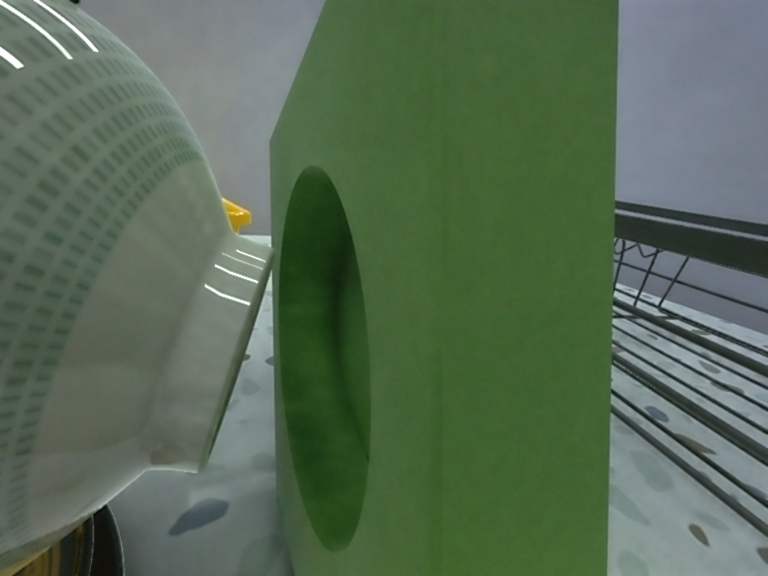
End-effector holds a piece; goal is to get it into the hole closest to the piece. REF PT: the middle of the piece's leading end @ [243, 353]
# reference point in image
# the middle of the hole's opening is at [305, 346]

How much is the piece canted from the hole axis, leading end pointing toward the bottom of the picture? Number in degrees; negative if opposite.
+19.4
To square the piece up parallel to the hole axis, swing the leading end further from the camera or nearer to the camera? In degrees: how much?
4.8° further
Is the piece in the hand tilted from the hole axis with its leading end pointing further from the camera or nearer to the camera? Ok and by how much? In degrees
4.8° nearer
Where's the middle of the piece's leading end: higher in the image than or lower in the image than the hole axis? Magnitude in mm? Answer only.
0.1 mm lower
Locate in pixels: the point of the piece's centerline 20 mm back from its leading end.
[143, 328]
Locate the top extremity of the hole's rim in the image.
[295, 182]
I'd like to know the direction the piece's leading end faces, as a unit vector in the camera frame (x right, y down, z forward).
[0.92, 0.29, 0.27]
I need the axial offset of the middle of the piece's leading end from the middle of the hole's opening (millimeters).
13.6
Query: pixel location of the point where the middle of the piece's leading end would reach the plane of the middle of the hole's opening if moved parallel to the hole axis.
[305, 347]
